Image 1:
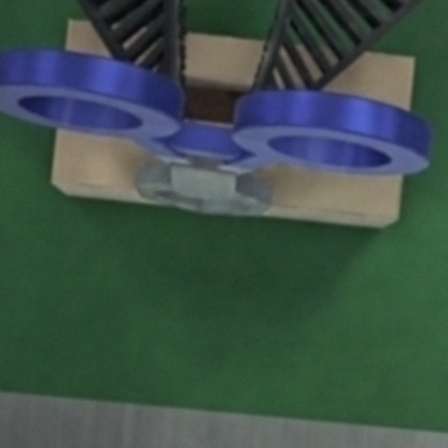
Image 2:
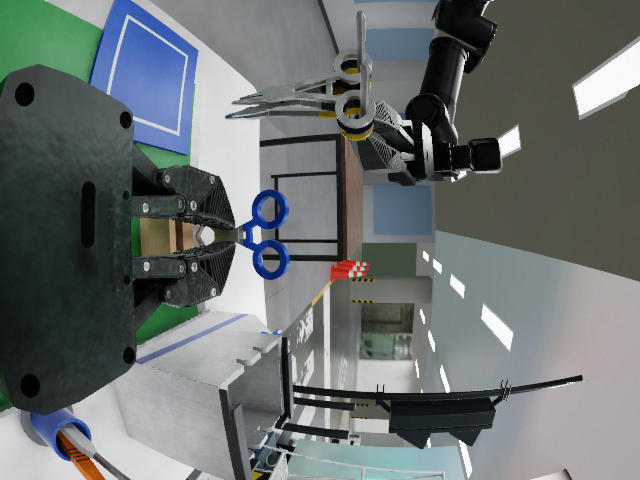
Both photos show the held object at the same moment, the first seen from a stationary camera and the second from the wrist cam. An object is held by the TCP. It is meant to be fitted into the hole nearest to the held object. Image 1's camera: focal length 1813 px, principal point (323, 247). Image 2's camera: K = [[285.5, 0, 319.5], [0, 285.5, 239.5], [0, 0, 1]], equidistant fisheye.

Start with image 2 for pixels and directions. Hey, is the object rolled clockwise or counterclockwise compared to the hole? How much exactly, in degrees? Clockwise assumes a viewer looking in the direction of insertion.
clockwise, 3°
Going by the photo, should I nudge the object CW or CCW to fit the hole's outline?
Nudge it 3° CCW.
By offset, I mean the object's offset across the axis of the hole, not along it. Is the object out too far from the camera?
Yes
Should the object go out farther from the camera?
No
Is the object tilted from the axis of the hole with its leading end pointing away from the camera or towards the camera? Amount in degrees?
away, 6°
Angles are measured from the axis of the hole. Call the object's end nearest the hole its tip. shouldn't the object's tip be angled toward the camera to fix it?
yes
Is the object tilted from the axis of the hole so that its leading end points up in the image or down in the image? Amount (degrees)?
0°
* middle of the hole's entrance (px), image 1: (233, 100)
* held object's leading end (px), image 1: (203, 202)
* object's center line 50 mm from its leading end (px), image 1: (206, 143)
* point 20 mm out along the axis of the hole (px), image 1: (234, 85)
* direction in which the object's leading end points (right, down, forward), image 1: [-0.08, 0.15, 0.99]
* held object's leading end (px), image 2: (196, 236)
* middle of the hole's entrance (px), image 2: (179, 233)
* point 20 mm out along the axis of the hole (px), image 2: (199, 232)
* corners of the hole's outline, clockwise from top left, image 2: (174, 214), (182, 215), (183, 250), (176, 252)
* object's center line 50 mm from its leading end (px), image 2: (247, 235)
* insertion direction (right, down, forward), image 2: [-0.97, 0.01, 0.23]
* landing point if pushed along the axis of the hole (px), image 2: (194, 236)
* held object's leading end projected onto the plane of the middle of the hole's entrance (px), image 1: (203, 203)
